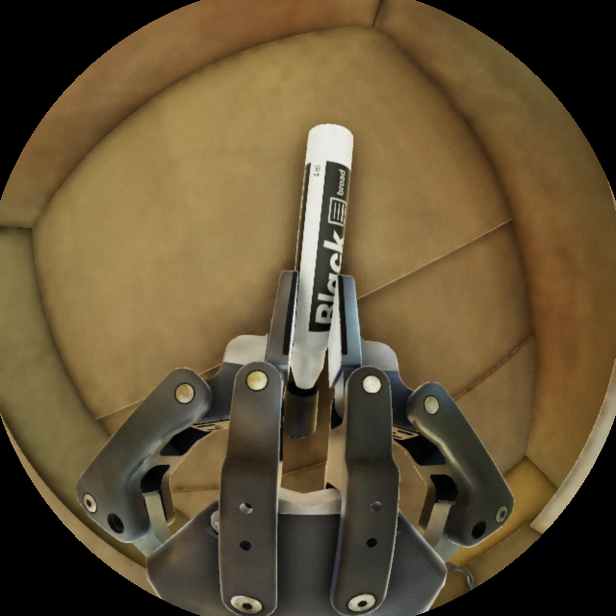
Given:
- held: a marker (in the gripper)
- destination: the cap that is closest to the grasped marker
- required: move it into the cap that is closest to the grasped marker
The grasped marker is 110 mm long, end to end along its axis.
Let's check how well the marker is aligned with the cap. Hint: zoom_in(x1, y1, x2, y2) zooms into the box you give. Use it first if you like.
zoom_in(240, 280, 400, 440)
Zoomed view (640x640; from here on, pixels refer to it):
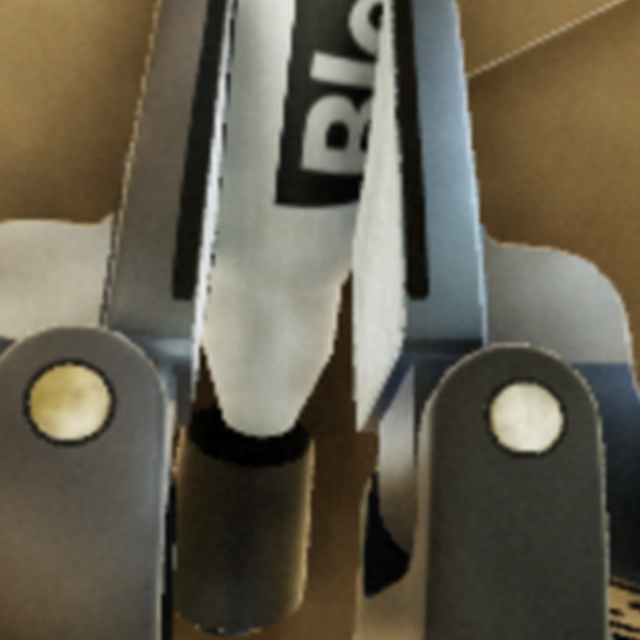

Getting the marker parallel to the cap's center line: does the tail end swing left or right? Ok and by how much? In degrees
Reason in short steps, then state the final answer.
Leading end at [258, 417]
30 mm back along its center line: [286, 165]
If it were straight, that would be at [292, 161]
The difference has a component of 5.5 px left
At about 9.66 px/mm, that's 5.5 / 9.66 = 0.6 mm
Its tail end leans asin(0.6 / 30) = 1° that way, so its leading end points right
Answer: 1° right

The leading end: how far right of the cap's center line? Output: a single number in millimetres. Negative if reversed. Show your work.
Leading end at [258, 417], cap at [248, 435]
Gap along the axis ≈ 2.7 mm
Pushed straight in, it lands at [255, 437]
Its miss has a component of 7.8 px right
Scale that way ≈ 8.68 px/mm
Offset = 7.8 / 8.68 = 0.9 mm
Answer: 0.9

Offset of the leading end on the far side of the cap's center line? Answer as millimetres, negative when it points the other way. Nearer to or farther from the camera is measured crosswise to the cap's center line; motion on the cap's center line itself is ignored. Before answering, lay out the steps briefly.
Leading end at [258, 417], cap at [248, 435]
Gap along the axis ≈ 2.7 mm
Pushed straight in, it lands at [255, 437]
Its miss has a component of 1.1 px towards the camera
Scale that way ≈ 4.17 px/mm
Offset = 1.1 / 4.17 = 0.3 mm
Answer: -0.3

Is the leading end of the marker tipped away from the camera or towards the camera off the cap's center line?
away

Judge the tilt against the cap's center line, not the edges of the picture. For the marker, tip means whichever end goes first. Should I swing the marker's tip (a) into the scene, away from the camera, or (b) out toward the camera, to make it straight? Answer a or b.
b
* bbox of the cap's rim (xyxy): [184, 405, 311, 468]
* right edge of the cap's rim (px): [311, 443]
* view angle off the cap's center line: 61°
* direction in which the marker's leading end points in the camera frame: [-0.10, 0.97, 0.22]
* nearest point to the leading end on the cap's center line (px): [250, 414]
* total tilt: 4°
